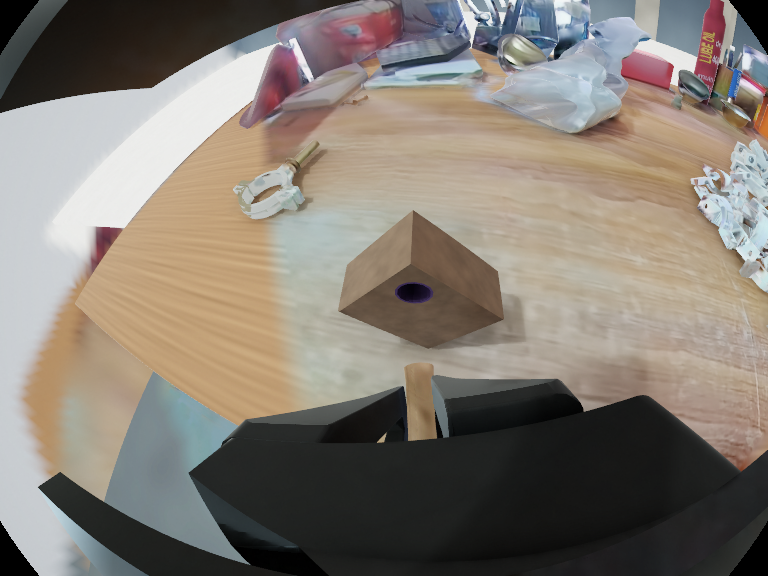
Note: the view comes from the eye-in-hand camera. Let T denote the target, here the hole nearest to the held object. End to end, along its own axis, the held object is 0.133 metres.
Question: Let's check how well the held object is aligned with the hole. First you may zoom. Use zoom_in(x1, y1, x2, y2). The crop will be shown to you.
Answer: zoom_in(310, 280, 540, 510)
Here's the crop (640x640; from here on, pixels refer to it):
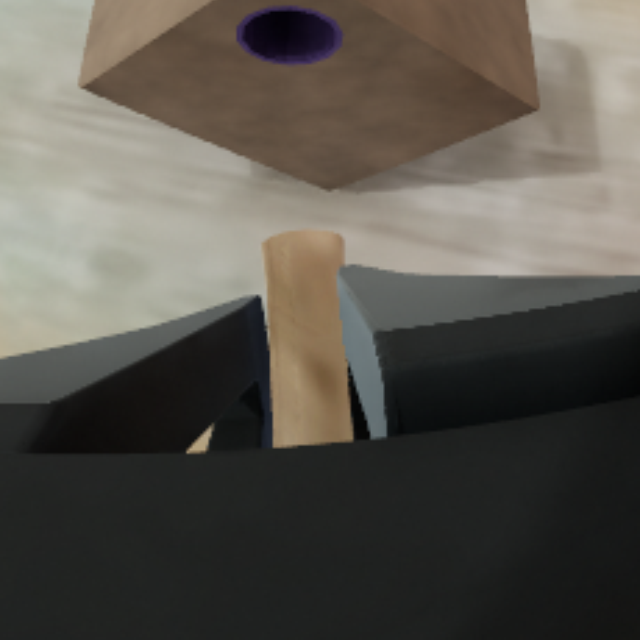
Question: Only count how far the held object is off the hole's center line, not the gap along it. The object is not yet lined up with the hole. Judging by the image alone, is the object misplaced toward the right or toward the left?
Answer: Toward the right
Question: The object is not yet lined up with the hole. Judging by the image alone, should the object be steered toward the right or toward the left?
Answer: Toward the left
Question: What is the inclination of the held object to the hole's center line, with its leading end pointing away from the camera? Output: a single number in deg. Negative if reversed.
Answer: 1
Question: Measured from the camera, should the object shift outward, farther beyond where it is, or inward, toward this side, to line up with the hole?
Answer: Inward
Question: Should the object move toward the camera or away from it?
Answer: toward
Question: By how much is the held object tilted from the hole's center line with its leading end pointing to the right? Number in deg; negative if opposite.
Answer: -7
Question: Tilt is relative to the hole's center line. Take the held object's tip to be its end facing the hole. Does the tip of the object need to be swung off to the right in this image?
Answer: Yes.
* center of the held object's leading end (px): [302, 244]
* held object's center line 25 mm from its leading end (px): [314, 419]
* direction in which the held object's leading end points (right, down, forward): [-0.02, -0.82, 0.56]
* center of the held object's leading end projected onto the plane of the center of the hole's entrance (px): [310, 52]
